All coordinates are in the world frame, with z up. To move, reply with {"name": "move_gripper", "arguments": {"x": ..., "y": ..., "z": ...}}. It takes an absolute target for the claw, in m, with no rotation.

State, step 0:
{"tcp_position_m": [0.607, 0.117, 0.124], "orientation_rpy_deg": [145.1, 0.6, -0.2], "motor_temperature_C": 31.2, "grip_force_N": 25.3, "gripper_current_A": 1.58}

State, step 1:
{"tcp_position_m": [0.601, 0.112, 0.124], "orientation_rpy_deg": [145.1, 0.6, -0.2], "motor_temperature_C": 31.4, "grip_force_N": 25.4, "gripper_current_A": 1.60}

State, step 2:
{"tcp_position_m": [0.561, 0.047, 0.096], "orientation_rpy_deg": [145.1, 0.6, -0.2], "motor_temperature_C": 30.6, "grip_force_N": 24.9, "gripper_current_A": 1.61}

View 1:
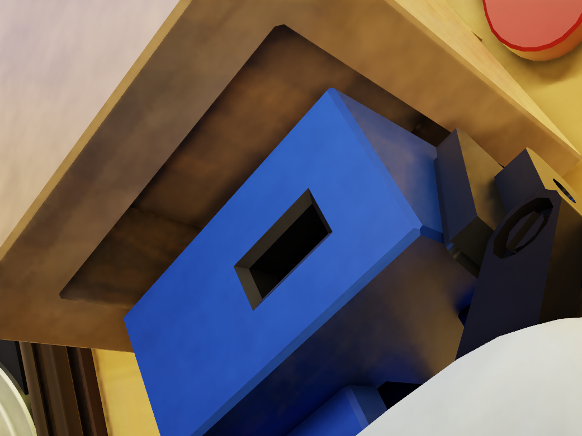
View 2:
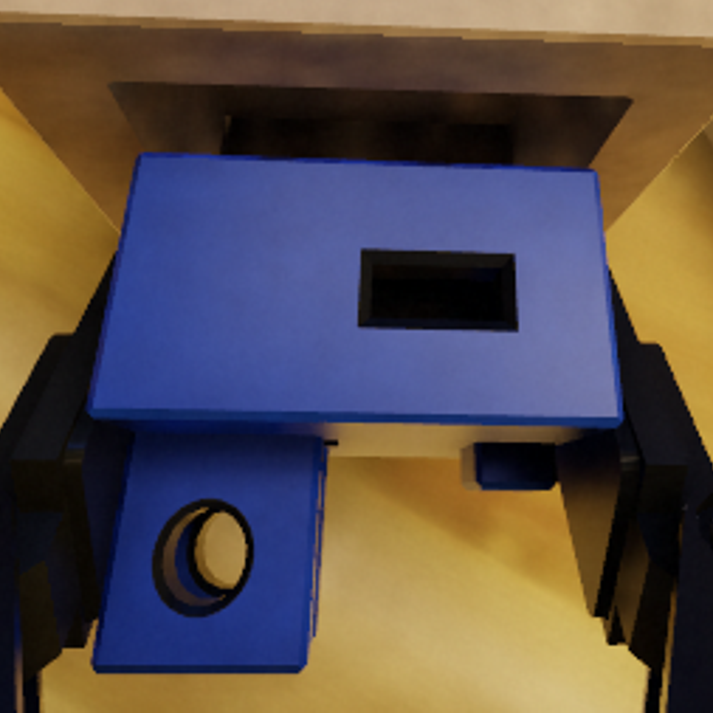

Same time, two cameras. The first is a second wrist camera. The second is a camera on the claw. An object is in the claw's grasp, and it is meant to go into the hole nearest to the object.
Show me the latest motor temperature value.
30.6 C
